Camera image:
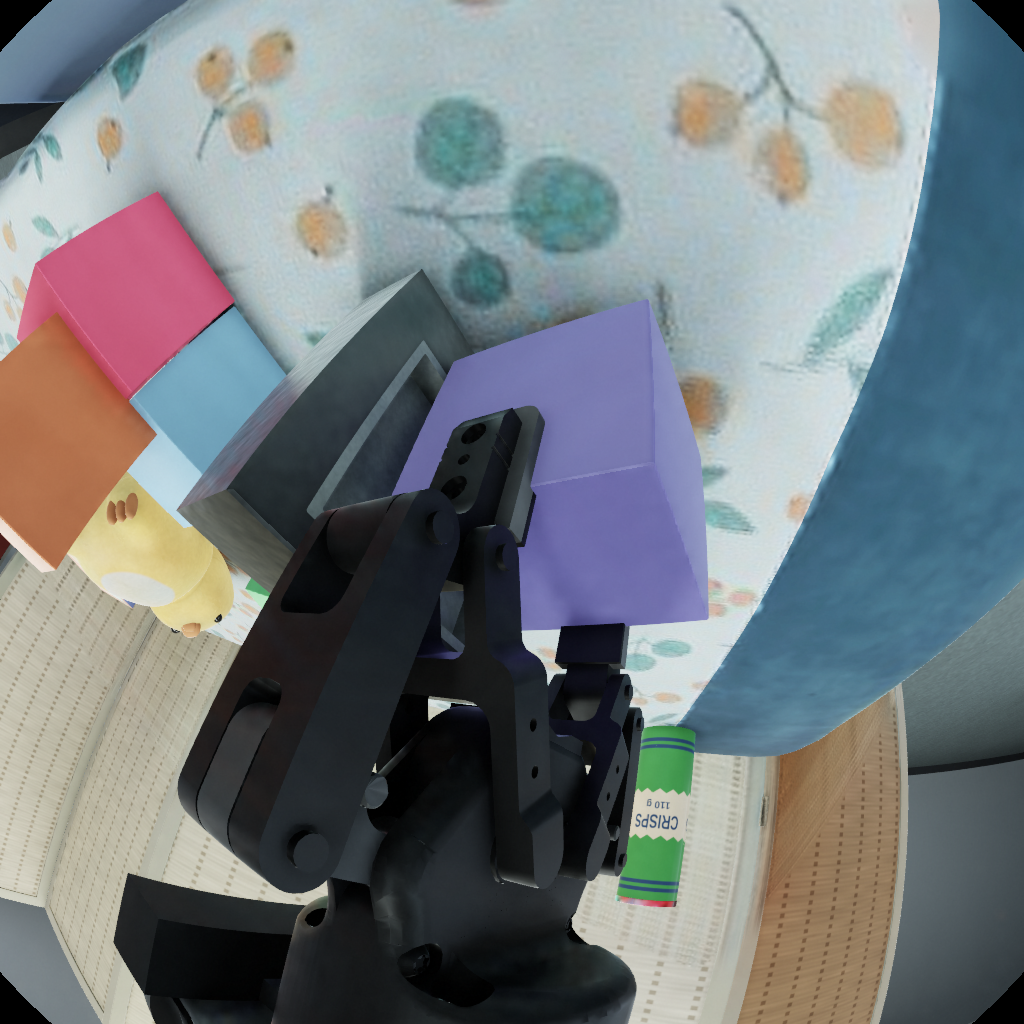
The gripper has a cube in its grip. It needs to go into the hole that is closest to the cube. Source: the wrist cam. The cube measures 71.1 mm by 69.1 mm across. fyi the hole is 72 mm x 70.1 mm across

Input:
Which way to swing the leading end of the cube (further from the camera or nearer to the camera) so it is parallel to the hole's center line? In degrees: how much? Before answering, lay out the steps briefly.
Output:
If it were straight, the cube would be seen about 57° from end-on
It's seen about 58° from end-on
Its tail end leans 58 - 57 = 1° further from the camera, so its leading end points nearer to the camera
=> 1 deg further
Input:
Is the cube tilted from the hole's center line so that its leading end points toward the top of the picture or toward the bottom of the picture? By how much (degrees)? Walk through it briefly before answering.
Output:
Leading end at (480, 497)
50 mm back along its center line: (618, 471)
If it were straight, that would be at (618, 473)
The difference has a component of 1.8 px toward the top of the picture
At about 3.3 px/mm, that's 1.8 / 3.3 = 0.5 mm
Its tail end leans asin(0.5 / 50) = 1° that way, so its leading end points toward the bottom of the picture
=> 1 deg down
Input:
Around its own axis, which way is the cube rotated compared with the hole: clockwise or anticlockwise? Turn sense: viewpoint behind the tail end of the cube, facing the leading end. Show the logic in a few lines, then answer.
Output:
Across its leading end, its midline runs from (454, 583) to (500, 429)
Matched to the hole, that would run from (450, 579) to (503, 434)
So it's rolled about 4° anticlockwise
=> Anticlockwise
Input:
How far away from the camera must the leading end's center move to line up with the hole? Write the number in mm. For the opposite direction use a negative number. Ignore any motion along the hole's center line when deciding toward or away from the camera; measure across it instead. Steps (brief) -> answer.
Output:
Leading end at (480, 497), hole at (446, 501)
Gap along the axis ≈ 2.2 mm
Pushed straight in, it lands at (475, 498)
Its miss has a component of 28.9 px further from the camera
Scale that way ≈ 1.7 px/mm
Offset = 28.9 / 1.7 = 17.0 mm
=> -17.0
